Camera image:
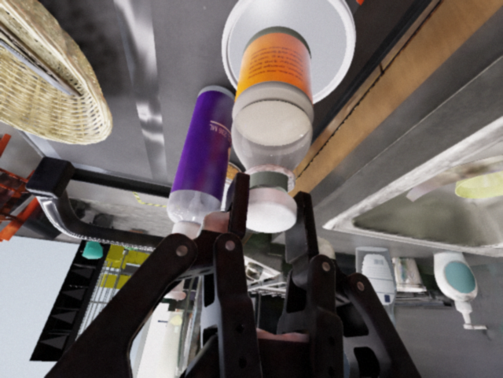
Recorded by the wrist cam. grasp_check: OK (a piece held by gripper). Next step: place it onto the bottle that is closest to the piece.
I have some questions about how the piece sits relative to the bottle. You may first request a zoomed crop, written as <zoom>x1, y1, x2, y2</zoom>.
<zoom>190, 130, 320, 260</zoom>
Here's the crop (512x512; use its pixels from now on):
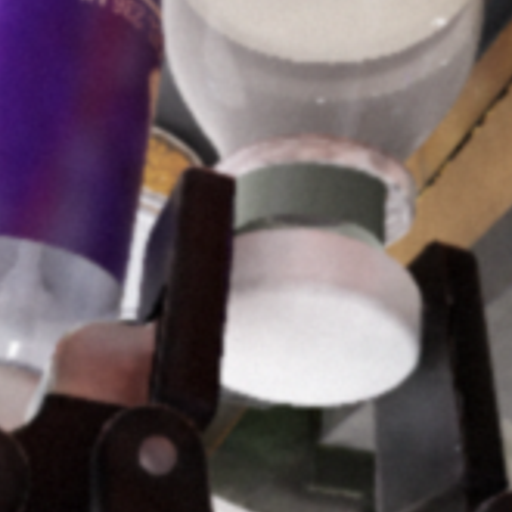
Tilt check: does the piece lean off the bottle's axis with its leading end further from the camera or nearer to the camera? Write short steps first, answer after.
If it were straight, the piece would be seen about 66° from end-on
It's seen about 58° from end-on
Its back end leans 66 - 58 = 8° nearer to the camera, so its leading end points further from the camera
Final answer: Further
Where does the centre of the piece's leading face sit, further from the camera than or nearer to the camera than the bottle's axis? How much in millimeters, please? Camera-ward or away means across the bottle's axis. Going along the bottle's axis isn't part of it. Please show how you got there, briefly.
Leading end at [301, 298], bottle at [312, 215]
Gap along the axis ≈ 19.5 mm
Pushed straight on, it lands at [308, 185]
Its miss has a component of 30.1 px nearer to the camera
Scale that way ≈ 3.06 px/mm
Offset = 30.1 / 3.06 = 9.8 mm
Final answer: Nearer, 9.8 mm
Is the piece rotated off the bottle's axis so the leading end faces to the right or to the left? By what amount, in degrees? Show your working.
Leading end at [301, 298]
10 mm back along its center line: [295, 358]
If it were straight, that would be at [297, 362]
The difference has a component of 1.5 px to the left
At about 7.05 px/mm, that's 1.5 / 7.05 = 0.2 mm
Its back end leans asin(0.2 / 10) = 1° that way, so its leading end points to the right
Final answer: Right, 1°
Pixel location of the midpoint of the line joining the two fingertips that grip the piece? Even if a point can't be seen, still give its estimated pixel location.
[310, 235]
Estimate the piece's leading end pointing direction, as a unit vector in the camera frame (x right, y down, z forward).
[0.12, -0.81, 0.58]
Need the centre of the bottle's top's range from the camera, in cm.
15.2 cm
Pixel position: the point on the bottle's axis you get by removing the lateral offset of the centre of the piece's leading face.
[305, 323]
